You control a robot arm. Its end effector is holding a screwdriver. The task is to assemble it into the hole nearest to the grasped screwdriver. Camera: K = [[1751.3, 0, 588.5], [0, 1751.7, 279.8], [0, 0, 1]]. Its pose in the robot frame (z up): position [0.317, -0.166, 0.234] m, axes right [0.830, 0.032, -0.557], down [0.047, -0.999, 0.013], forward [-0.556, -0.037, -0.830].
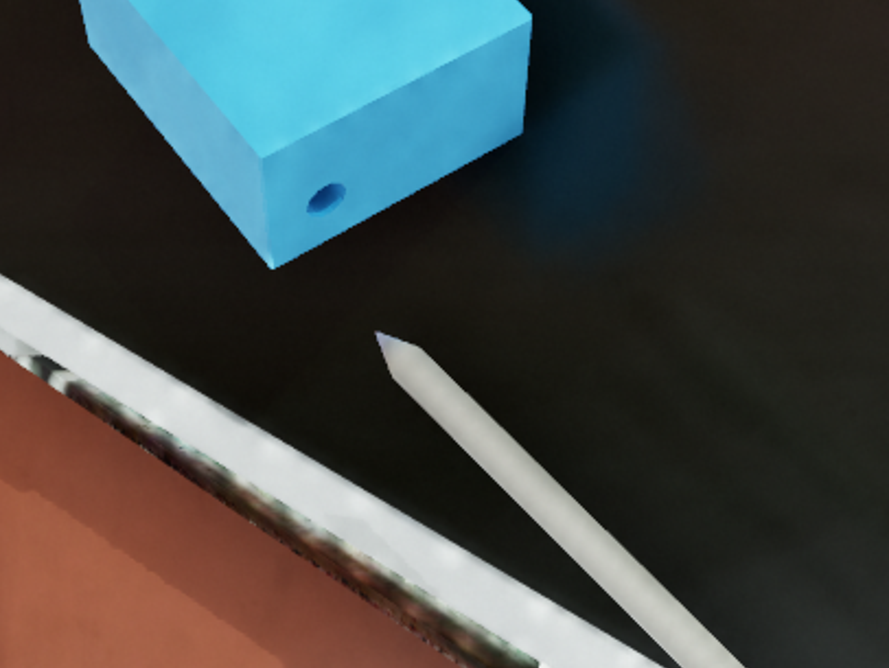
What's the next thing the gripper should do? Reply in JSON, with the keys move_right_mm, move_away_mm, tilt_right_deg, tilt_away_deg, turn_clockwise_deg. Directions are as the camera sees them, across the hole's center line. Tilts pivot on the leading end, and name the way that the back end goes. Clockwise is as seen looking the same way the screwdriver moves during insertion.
{"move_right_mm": 5.6, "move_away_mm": 4.2, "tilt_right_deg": -5, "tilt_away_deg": -1, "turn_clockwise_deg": 0}
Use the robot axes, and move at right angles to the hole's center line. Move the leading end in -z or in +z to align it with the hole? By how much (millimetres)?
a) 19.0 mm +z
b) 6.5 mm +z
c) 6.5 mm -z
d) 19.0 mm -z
c
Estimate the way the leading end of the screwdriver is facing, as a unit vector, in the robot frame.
[-0.80, 0.59, 0.07]
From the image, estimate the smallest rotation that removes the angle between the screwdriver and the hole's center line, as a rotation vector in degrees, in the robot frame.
[-2, -3, -3]
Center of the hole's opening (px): (326, 200)
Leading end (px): (374, 330)
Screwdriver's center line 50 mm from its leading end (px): (674, 629)
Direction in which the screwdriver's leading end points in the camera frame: [-0.69, -0.63, 0.37]
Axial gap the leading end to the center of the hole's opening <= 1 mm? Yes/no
No
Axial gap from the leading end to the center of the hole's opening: 20.4 mm
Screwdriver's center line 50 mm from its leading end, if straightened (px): (643, 655)
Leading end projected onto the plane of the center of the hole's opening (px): (279, 215)
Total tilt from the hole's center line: 5°
